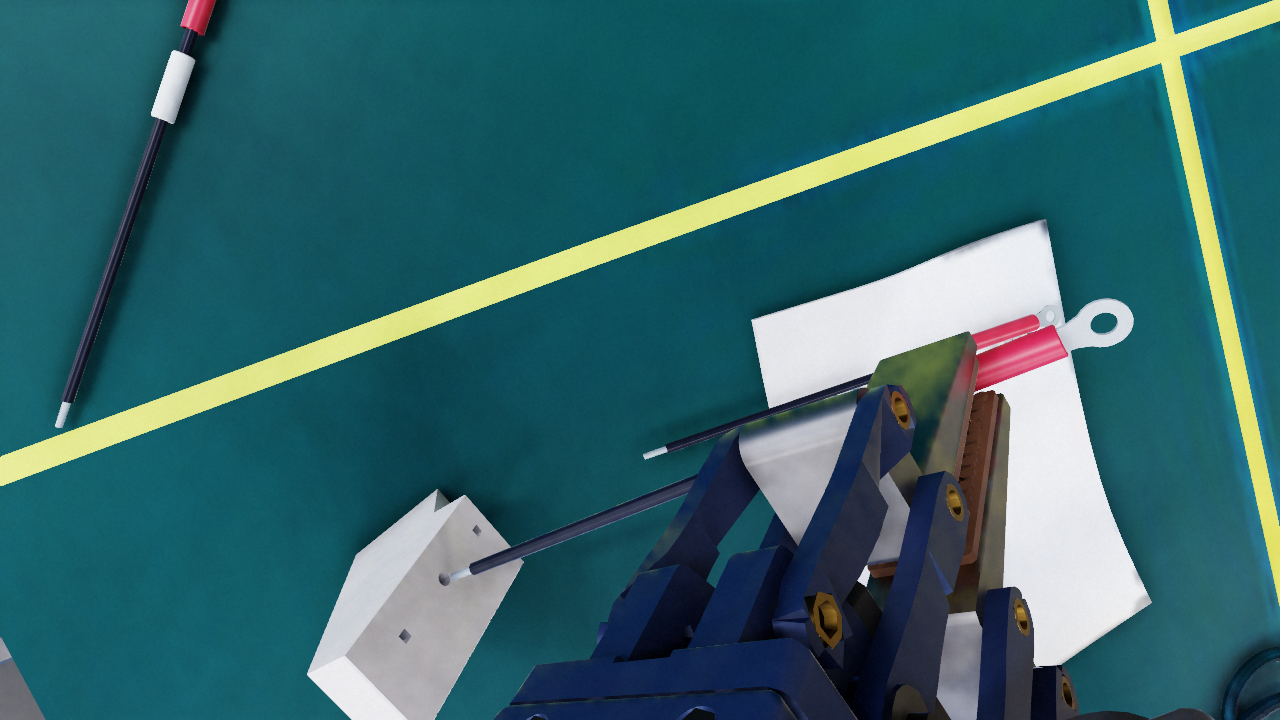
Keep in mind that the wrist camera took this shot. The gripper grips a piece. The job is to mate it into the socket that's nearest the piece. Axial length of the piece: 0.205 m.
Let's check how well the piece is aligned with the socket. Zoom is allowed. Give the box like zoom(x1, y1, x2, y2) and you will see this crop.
zoom(410, 530, 510, 630)
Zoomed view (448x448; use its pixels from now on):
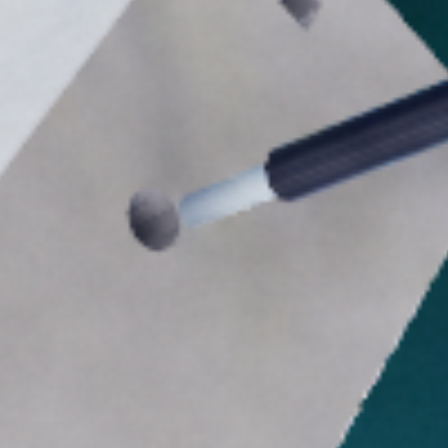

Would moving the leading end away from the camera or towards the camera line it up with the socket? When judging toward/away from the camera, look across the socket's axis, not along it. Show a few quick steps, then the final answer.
Leading end at (190, 211), socket at (153, 219)
Gap along the axis ≈ 2.1 mm
Pushed straight in, it lands at (172, 220)
Its miss has a component of 16.0 px away from the camera
Scale that way ≈ 10.32 px/mm
Offset = 16.0 / 10.32 = 1.6 mm
Answer: towards

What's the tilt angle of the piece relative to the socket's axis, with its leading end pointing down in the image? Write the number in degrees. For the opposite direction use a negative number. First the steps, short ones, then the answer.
Leading end at (190, 211)
20 mm back along its center line: (385, 135)
If it were straight, that would be at (377, 113)
The difference has a component of 22.7 px down in the image
At about 14.33 px/mm, that's 22.7 / 14.33 = 1.6 mm
Its tail end leans asin(1.6 / 20) = 5° that way, so its leading end points up in the image
Answer: -5
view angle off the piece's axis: 45°
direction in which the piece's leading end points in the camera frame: [-0.80, 0.39, 0.46]
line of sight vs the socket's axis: 44°
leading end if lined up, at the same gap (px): (172, 209)
